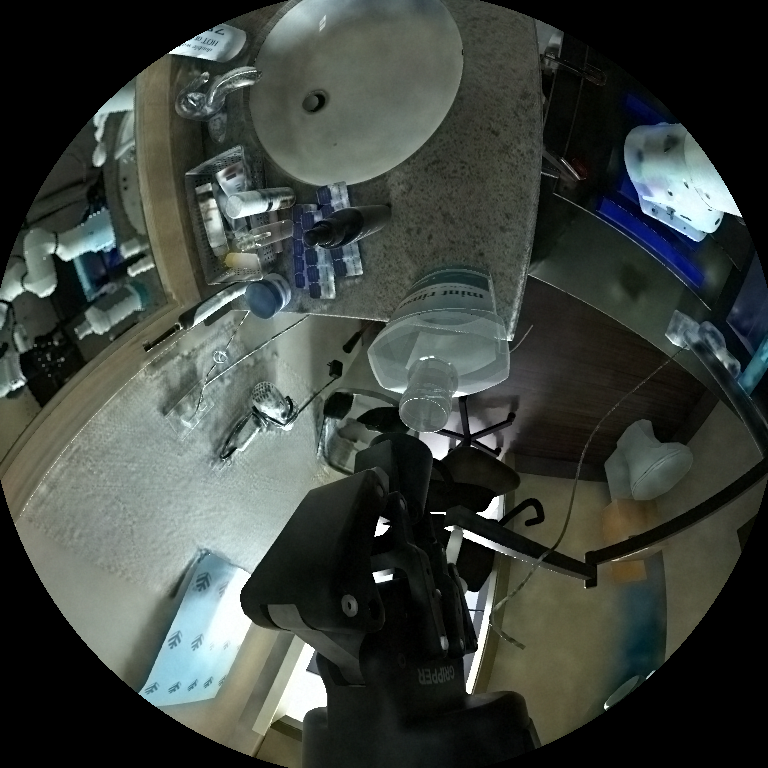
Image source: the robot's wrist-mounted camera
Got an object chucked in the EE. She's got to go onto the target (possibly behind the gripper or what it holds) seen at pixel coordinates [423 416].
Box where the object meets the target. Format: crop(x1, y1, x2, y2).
crop(330, 390, 460, 520)
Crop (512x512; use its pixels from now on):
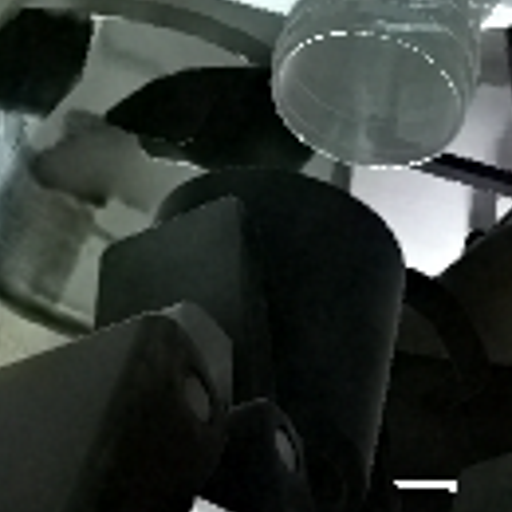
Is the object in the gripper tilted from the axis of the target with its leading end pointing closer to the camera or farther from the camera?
Farther
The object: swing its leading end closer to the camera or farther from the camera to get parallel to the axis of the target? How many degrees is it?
Closer, 5°
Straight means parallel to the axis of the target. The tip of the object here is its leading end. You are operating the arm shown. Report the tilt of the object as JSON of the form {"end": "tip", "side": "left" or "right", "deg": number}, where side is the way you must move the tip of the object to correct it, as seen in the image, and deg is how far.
{"end": "tip", "side": "right", "deg": 3}
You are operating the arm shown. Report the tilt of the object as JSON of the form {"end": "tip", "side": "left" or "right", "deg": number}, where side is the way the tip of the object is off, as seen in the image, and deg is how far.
{"end": "tip", "side": "left", "deg": 3}
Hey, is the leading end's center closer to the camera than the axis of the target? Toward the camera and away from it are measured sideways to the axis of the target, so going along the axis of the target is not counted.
No
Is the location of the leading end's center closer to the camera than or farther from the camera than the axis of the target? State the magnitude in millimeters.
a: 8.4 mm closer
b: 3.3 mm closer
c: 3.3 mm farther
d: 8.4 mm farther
d
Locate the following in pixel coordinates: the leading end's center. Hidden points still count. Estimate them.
(277, 256)
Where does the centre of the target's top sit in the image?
(367, 103)
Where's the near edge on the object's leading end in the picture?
(300, 169)
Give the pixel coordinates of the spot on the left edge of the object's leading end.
(152, 223)
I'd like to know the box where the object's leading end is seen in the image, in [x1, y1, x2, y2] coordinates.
[152, 164, 406, 334]
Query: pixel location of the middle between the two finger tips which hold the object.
(253, 327)
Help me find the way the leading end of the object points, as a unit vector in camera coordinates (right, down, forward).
[0.23, -0.56, 0.79]
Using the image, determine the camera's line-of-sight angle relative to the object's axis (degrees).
51°
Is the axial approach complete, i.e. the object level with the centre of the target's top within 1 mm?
No
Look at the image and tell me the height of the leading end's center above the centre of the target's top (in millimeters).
30.0 mm
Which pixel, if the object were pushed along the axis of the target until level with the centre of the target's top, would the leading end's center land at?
(319, 123)
